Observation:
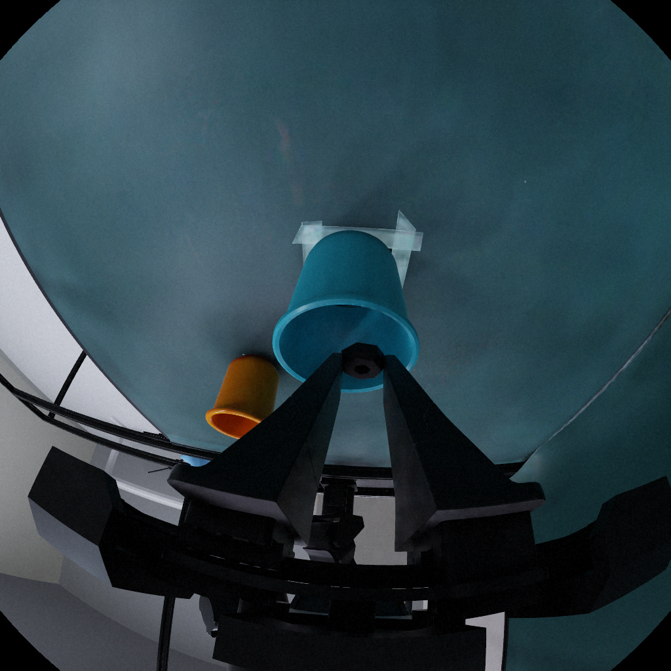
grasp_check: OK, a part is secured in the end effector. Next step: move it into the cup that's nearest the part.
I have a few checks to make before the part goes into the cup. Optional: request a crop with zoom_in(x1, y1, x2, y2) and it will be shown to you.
zoom_in(240, 140, 610, 510)
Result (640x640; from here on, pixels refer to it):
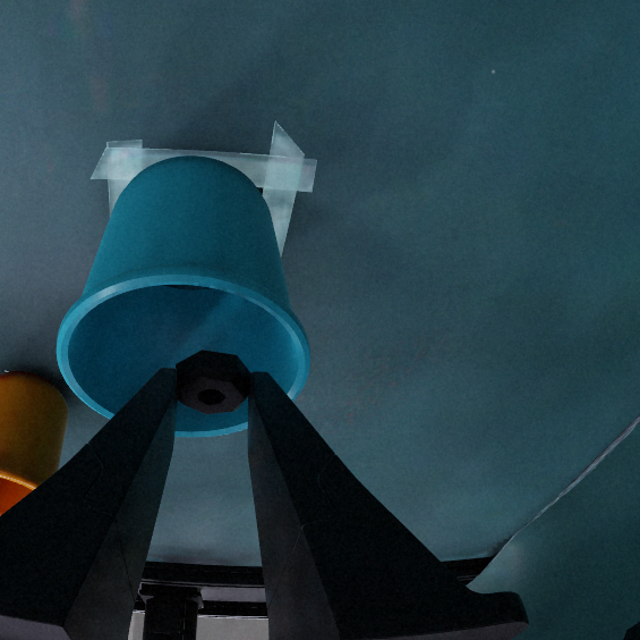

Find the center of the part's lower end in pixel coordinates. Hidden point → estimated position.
(213, 373)

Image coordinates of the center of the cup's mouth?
(182, 373)

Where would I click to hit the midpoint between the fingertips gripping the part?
(220, 380)

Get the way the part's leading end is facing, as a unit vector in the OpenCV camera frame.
[0.12, -0.75, 0.66]

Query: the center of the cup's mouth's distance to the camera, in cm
13.8 cm

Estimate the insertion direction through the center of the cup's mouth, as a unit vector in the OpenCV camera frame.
[0.08, -0.74, 0.66]

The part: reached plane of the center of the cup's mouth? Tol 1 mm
No

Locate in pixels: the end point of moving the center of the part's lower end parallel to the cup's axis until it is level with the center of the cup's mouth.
(213, 346)

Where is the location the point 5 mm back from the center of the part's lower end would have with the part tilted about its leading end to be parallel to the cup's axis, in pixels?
(213, 390)

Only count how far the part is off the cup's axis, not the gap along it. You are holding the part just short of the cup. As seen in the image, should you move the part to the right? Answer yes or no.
No

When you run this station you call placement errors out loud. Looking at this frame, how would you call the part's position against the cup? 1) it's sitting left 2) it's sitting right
2

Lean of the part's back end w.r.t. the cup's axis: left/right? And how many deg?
2.3 degrees left

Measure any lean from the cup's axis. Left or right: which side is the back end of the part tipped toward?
Left

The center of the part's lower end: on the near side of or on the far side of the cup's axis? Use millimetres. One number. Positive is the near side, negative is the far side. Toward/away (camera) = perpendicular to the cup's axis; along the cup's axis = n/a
11.3

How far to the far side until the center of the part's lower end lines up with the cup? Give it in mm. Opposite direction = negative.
11.3

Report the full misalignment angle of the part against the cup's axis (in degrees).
2.4
